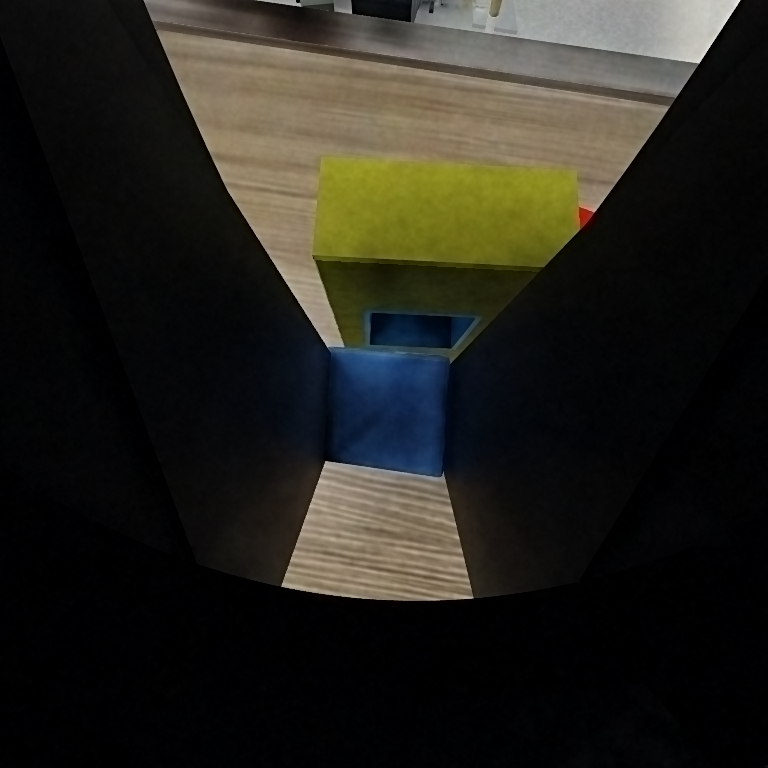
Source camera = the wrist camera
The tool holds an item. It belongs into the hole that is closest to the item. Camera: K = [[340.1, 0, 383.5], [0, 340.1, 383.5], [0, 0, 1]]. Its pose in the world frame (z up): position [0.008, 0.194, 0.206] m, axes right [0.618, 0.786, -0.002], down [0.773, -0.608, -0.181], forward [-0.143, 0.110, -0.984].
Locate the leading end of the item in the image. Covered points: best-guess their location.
(393, 351)
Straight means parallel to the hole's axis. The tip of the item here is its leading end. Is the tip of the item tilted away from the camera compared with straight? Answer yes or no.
no
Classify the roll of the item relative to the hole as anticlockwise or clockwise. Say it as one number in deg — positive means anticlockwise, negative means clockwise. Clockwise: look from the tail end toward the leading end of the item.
8.5
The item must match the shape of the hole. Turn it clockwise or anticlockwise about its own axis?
clockwise
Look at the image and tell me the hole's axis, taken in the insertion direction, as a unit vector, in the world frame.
[-0.75, 0.66, 0.00]
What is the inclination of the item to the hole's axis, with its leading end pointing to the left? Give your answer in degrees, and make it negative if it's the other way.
-2.3
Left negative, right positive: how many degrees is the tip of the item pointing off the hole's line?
2.3°
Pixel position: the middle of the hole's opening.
(415, 333)
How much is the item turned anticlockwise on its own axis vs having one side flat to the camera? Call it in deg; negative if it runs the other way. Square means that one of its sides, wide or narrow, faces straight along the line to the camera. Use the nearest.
7.2
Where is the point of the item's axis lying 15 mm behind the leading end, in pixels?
(389, 405)
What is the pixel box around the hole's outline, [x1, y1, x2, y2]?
[367, 312, 476, 348]
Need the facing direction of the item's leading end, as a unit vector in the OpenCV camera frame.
[0.07, -0.99, -0.10]
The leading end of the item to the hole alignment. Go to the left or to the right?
right
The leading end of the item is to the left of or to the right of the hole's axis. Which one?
left
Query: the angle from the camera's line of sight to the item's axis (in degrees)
89.8°
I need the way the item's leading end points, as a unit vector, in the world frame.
[-0.71, 0.65, 0.27]
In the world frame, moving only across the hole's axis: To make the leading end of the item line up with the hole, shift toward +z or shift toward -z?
-z
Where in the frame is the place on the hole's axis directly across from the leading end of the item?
(414, 368)
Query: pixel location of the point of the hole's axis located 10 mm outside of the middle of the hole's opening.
(414, 362)
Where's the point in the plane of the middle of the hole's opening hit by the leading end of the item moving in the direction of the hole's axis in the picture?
(395, 309)
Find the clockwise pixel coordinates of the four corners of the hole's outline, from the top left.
(367, 312), (476, 317), (452, 348), (370, 344)
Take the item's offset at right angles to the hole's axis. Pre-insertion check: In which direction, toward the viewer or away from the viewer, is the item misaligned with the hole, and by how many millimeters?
Toward the viewer, 19.4 mm
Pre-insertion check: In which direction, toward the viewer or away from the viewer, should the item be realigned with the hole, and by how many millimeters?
Away from the viewer, 19.4 mm
